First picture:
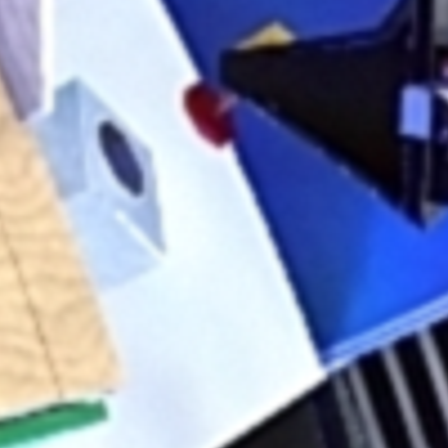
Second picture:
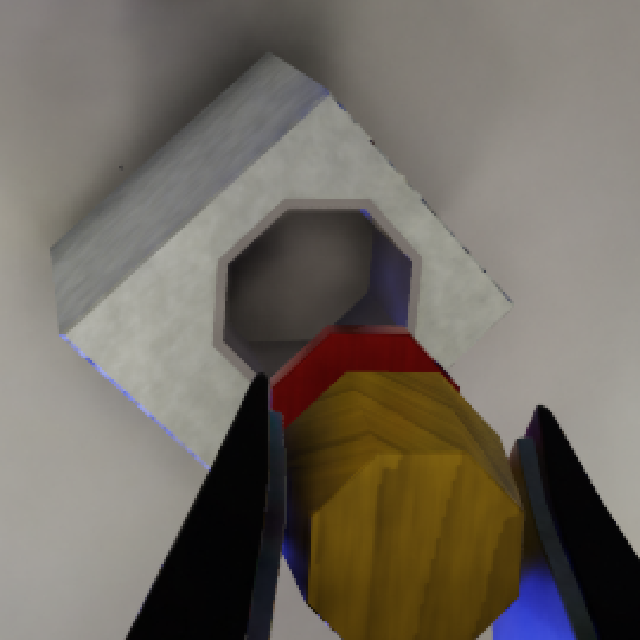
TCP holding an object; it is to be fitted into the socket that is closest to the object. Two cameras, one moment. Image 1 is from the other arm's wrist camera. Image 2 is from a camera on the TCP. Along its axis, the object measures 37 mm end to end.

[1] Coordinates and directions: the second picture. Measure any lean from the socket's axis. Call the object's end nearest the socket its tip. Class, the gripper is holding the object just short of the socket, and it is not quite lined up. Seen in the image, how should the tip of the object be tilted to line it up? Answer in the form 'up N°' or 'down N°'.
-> up 7°
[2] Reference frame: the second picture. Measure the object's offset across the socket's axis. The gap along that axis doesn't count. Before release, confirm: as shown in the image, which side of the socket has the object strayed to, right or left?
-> Left
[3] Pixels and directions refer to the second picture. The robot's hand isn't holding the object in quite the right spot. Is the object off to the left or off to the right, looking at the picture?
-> It's off to the left.
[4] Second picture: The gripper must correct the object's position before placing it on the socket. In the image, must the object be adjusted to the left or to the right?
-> To the right
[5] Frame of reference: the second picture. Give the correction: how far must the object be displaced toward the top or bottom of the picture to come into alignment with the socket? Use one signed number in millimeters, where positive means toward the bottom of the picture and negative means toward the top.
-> -1.7 mm
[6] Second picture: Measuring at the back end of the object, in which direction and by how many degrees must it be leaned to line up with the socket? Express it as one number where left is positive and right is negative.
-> -9°
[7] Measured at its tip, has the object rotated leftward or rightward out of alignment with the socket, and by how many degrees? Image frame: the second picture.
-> Rightward, 9°
